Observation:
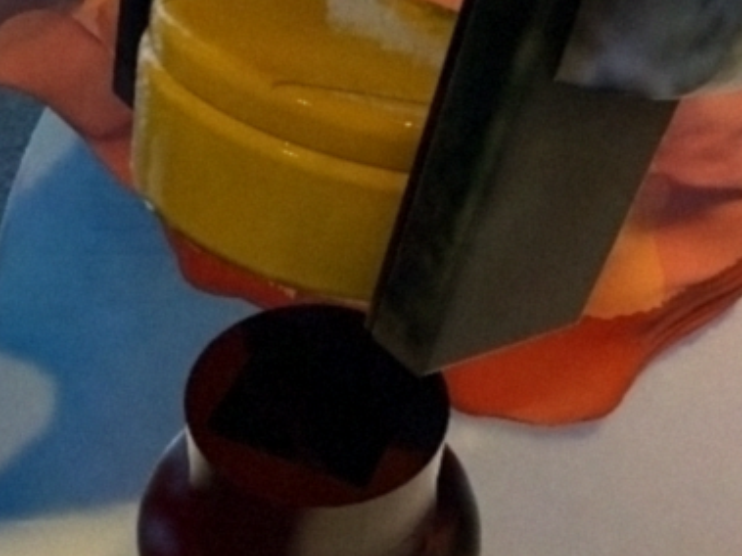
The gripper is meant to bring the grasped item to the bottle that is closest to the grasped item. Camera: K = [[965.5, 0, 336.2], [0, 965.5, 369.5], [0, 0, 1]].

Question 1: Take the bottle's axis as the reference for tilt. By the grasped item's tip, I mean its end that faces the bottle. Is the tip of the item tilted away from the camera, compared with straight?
No

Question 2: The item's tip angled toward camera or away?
toward

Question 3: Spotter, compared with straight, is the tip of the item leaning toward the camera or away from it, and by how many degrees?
Toward the camera, 12°

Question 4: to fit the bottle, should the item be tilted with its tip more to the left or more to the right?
right

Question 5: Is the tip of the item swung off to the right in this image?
No.

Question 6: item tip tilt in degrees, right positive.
-10

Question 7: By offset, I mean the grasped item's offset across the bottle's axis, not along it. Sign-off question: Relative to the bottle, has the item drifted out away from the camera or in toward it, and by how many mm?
Out away from the camera, 1 mm
